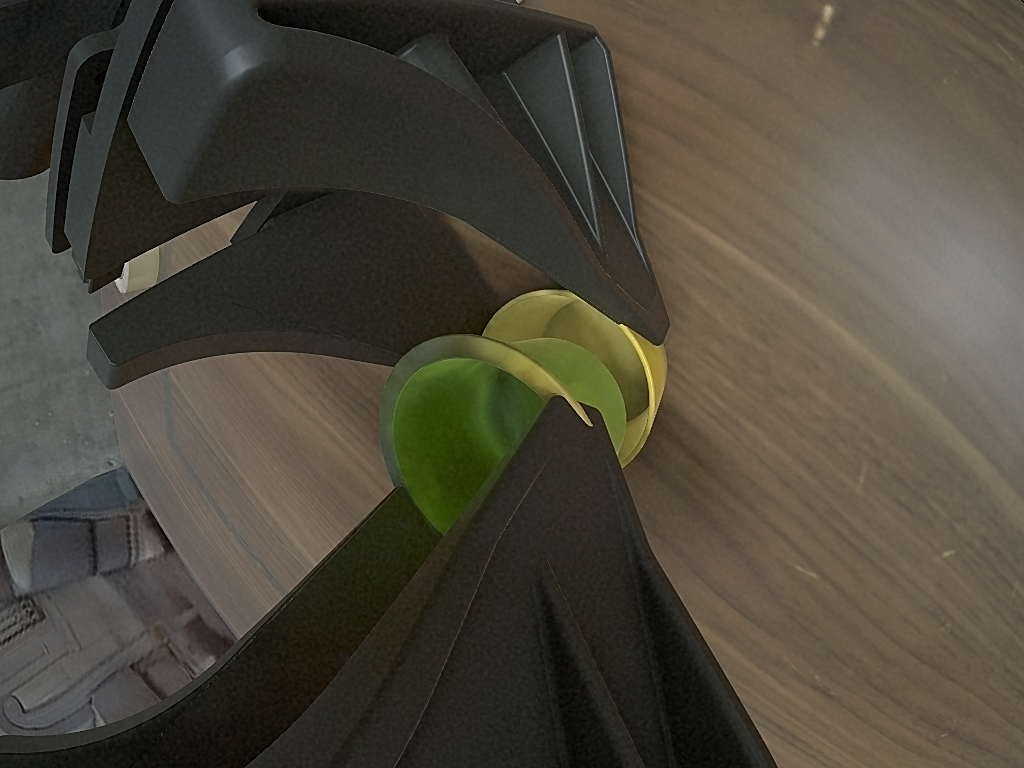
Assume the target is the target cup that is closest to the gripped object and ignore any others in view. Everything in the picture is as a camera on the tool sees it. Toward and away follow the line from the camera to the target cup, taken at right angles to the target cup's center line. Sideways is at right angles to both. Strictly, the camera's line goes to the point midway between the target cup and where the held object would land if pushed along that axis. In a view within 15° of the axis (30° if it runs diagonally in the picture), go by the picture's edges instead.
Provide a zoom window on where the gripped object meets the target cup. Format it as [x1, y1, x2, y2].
[360, 300, 780, 720]
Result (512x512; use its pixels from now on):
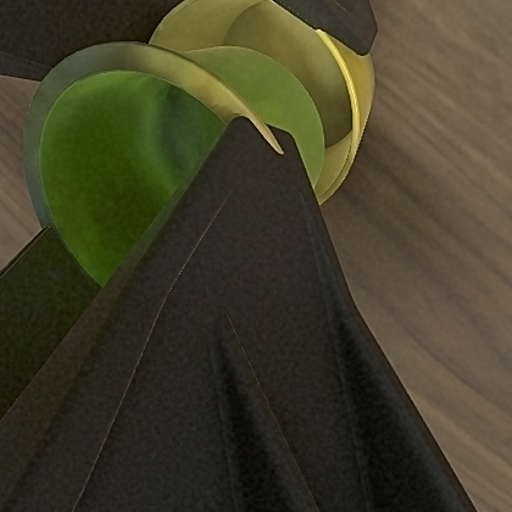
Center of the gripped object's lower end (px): (238, 135)
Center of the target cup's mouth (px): (240, 110)
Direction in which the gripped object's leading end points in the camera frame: [0.52, -0.31, 0.80]
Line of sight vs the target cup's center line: 34°
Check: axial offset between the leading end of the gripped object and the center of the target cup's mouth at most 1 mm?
Yes
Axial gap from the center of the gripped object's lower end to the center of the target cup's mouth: 0.7 mm
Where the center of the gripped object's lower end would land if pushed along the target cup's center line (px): (240, 133)
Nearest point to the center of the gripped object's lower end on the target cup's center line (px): (238, 111)
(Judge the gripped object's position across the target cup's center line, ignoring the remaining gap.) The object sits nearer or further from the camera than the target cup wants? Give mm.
Further, 3.3 mm.
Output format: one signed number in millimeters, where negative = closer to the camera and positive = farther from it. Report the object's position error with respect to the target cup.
3.3
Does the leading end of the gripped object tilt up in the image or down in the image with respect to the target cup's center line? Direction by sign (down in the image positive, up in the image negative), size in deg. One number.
-1
